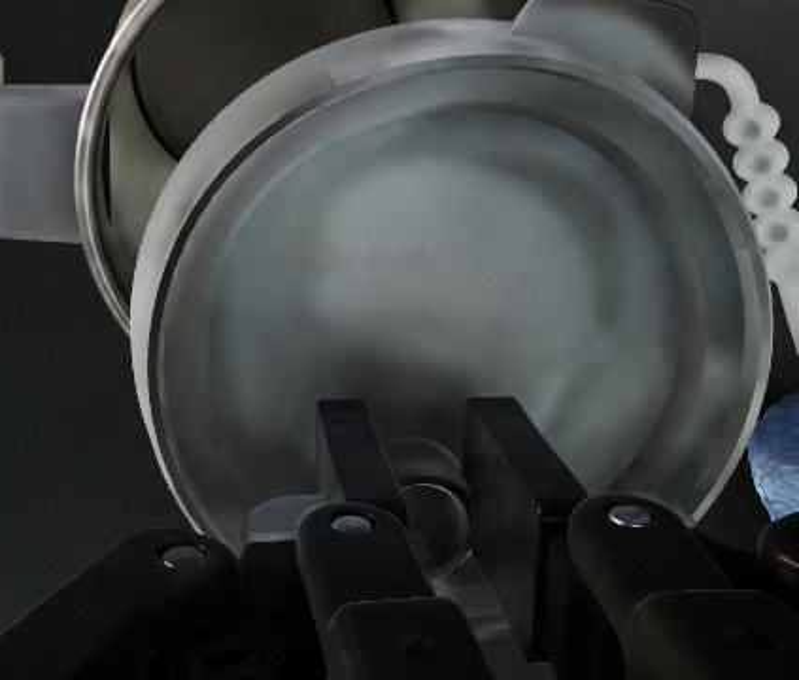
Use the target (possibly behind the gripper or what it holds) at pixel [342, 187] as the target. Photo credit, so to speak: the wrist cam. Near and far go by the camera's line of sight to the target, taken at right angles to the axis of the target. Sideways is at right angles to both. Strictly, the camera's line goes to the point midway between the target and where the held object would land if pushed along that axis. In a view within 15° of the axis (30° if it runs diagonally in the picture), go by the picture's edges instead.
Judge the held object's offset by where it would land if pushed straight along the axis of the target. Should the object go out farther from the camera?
No
